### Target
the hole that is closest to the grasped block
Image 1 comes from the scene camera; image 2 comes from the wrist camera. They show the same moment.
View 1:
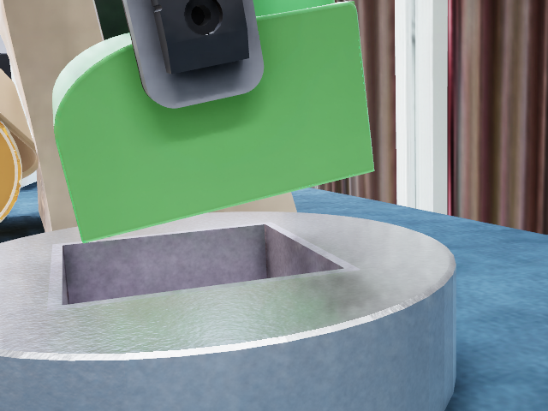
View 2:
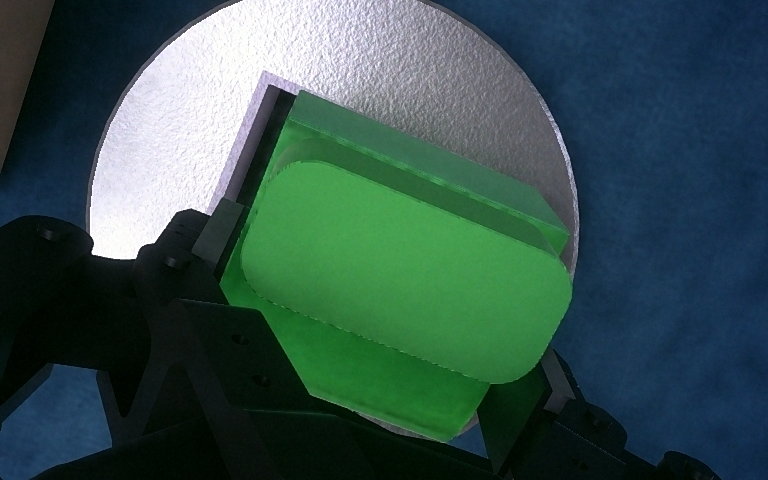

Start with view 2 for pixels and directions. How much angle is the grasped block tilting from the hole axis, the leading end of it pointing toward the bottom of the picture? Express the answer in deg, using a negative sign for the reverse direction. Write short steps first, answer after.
Leading end at [370, 251]
50 mm back along its center line: [374, 339]
If it were straight, that would be at [362, 294]
The difference has a component of 46.0 px toward the bottom of the picture
At about 5.06 px/mm, that's 46.0 / 5.06 = 9.1 mm
Its rear end leans asin(9.1 / 50) = 10° that way, so its leading end points toward the top of the picture
Final answer: -10
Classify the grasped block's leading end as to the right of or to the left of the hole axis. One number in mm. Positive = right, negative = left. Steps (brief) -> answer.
Leading end at [370, 251], hole at [331, 235]
Gap along the axis ≈ 22.4 mm
Pushed straight in, it lands at [373, 238]
Its miss has a component of 41.9 px right
Scale that way ≈ 3.57 px/mm
Offset = 41.9 / 3.57 = 11.7 mm
Final answer: 11.7
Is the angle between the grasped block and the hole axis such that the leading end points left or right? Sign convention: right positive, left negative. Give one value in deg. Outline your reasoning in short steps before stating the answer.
Leading end at [370, 251]
50 mm back along its center line: [374, 339]
If it were straight, that would be at [362, 294]
The difference has a component of 11.3 px right
At about 5.19 px/mm, that's 11.3 / 5.19 = 2.2 mm
Its rear end leans asin(2.2 / 50) = 3° that way, so its leading end points left
Final answer: -3
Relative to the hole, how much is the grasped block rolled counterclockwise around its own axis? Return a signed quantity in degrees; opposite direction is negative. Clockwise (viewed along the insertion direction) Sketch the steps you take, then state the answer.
Across its leading end, its midline runs from [254, 205] to [482, 295]
Matched to the hole, that would run from [254, 205] to [481, 295]
So it's rolled about 0°
Final answer: 0
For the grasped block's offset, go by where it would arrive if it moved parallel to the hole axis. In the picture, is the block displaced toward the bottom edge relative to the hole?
Yes
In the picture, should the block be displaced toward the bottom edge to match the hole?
No
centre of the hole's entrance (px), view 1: [186, 255]
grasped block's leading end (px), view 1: [204, 175]
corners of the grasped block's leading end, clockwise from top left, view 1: [71, 177], [280, 131], [375, 171], [82, 244]
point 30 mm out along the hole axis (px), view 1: [179, 143]
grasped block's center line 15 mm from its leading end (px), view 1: [192, 115]
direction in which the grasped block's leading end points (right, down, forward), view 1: [0.15, 0.94, 0.30]
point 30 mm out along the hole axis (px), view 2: [321, 252]
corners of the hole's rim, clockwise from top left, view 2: [268, 83], [481, 176], [390, 379], [184, 293]
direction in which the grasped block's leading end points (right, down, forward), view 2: [-0.03, -0.33, 0.95]
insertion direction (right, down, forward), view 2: [0.01, -0.15, 0.99]
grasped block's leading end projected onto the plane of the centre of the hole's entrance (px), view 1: [209, 262]
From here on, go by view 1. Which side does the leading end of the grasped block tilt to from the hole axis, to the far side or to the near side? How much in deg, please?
far side, 8 degrees
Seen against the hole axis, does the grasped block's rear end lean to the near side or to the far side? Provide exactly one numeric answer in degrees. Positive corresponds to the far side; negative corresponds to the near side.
-8
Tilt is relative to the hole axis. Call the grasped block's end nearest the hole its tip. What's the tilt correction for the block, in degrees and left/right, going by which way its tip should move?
7° left
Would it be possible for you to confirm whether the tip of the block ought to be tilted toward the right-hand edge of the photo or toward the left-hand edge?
It ought to be tilted toward the left-hand edge.
